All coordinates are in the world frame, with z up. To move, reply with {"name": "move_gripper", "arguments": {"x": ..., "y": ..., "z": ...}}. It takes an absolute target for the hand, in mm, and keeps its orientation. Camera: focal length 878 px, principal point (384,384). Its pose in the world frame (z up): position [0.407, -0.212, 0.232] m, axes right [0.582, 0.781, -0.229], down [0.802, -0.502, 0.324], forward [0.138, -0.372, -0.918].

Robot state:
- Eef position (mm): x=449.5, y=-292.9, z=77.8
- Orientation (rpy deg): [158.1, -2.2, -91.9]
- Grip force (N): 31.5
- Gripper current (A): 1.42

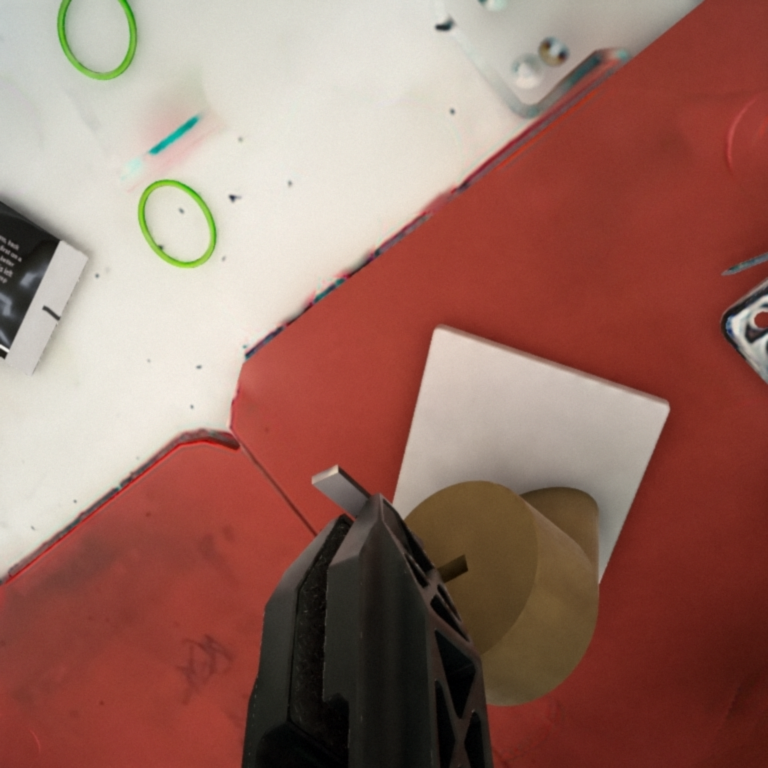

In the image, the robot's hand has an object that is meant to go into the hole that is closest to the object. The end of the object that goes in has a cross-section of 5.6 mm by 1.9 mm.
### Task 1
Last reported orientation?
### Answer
[158.1, -2.2, -91.9]
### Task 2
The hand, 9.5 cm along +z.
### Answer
{"name": "move_gripper", "arguments": {"x": 449.5, "y": -292.9, "z": 172.8}}
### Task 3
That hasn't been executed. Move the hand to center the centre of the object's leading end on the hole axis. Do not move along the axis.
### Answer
{"name": "move_gripper", "arguments": {"x": 449.2, "y": -292.6, "z": 77.4}}
